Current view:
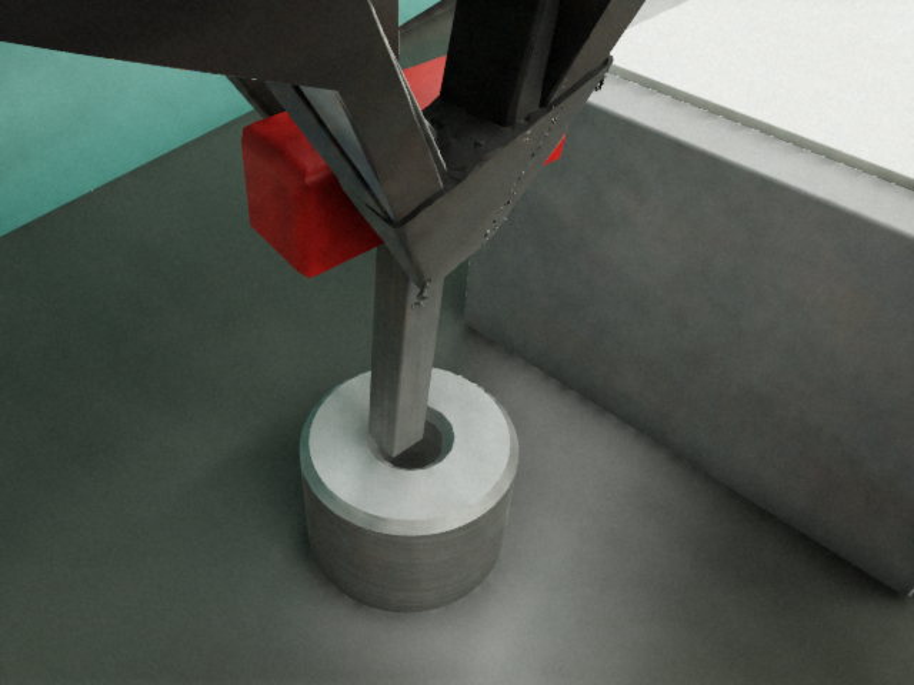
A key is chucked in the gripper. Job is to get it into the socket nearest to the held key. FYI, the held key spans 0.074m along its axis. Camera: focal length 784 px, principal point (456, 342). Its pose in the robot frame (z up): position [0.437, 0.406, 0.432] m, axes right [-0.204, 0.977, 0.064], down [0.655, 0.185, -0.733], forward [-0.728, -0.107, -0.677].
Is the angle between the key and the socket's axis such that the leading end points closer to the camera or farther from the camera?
farther

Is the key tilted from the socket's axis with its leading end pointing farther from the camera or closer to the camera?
farther

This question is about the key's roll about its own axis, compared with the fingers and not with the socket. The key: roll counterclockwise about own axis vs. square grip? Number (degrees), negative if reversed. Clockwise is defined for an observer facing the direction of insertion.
4

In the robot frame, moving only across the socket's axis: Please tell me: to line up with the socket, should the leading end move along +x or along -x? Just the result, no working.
-x

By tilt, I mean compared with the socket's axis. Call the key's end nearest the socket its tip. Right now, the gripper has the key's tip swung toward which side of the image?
Left

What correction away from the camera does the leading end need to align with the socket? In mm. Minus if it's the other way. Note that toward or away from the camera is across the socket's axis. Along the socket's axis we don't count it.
3.8

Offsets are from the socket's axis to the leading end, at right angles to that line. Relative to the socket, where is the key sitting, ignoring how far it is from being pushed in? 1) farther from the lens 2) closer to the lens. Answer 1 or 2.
2

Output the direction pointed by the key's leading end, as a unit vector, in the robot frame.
[-0.09, -0.07, -0.99]

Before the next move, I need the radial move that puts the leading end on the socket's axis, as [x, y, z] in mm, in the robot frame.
[-4.3, 2.0, 0.0]

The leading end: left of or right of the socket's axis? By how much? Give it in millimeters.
left, 2.9 mm

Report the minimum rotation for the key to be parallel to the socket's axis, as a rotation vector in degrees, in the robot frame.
[4, -5, 0]

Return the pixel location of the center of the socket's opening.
(410, 435)

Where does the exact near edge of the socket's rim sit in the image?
(409, 468)

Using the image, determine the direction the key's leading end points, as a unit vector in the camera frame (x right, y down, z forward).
[-0.11, 0.66, 0.74]

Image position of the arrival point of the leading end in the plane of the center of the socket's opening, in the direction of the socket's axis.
(395, 450)

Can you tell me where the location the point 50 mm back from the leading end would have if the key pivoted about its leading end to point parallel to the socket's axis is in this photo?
(399, 216)

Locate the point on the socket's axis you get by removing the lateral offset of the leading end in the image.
(411, 420)

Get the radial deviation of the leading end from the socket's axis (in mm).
4.8 mm
